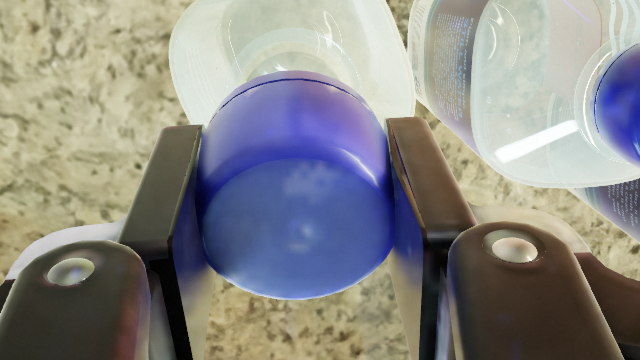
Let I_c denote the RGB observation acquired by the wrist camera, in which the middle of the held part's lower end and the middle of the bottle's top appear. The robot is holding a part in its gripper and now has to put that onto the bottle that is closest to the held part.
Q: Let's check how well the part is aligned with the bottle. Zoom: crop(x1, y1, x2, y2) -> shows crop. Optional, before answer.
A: crop(130, 0, 390, 260)
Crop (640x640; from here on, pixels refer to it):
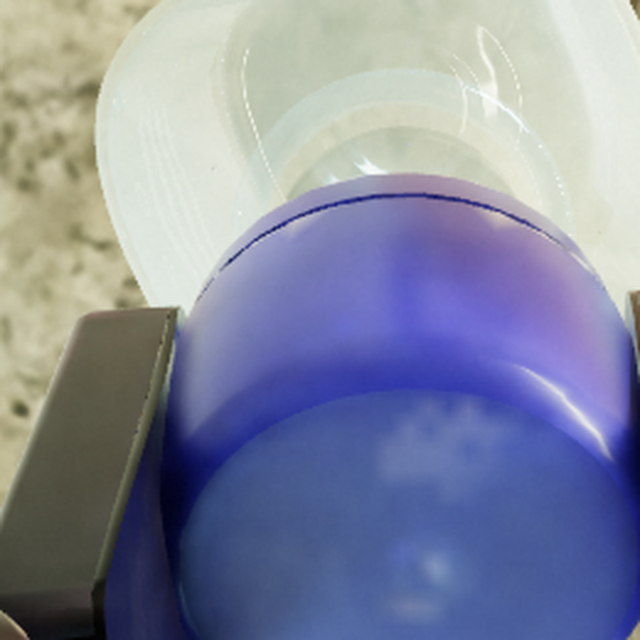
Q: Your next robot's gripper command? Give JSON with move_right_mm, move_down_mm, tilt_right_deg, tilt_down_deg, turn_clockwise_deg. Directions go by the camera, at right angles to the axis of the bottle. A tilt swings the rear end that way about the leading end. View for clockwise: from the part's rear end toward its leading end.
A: {"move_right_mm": -0.4, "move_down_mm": 0.5, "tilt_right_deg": -1, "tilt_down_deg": -20, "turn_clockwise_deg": 0}
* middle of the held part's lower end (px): (404,358)
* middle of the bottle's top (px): (401,282)
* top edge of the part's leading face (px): (402,163)
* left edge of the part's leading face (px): (187,362)
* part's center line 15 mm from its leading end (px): (408,500)
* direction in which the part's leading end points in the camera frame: [-0.05, -0.60, 0.80]
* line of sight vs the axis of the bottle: 11 degrees
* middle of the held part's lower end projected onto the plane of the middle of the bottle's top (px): (406,276)
